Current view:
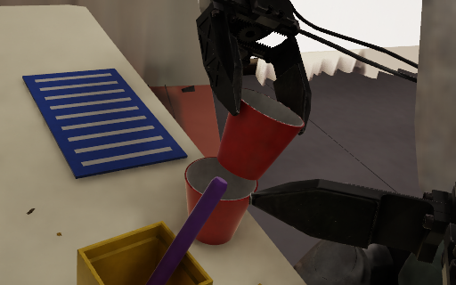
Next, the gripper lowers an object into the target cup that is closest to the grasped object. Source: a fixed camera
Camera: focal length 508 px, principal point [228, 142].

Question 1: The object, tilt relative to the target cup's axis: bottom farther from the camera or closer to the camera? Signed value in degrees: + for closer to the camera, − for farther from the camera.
12
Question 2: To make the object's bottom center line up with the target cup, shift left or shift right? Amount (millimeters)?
Left, 10.5 mm
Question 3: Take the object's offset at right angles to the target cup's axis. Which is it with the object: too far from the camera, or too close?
Too far from the camera, 4.5 mm.
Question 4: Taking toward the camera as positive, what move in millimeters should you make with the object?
4.5 mm
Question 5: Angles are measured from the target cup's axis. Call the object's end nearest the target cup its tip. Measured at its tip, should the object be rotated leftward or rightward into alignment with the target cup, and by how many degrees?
Rightward, 15°
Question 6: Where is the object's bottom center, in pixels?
[238, 166]
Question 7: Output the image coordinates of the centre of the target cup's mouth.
[221, 177]
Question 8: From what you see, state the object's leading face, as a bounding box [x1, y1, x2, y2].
[216, 153, 260, 180]
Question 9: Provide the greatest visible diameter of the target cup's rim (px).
69 px
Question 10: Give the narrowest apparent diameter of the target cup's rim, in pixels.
40 px
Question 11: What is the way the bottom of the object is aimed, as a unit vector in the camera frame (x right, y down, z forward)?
[-0.43, 0.84, 0.33]
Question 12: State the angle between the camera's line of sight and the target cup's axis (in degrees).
54 deg
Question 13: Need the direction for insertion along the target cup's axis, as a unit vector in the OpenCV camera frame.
[-0.16, 0.84, 0.52]
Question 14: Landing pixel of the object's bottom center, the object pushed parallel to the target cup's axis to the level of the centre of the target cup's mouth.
[236, 177]
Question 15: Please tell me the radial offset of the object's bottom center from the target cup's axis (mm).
11.4 mm
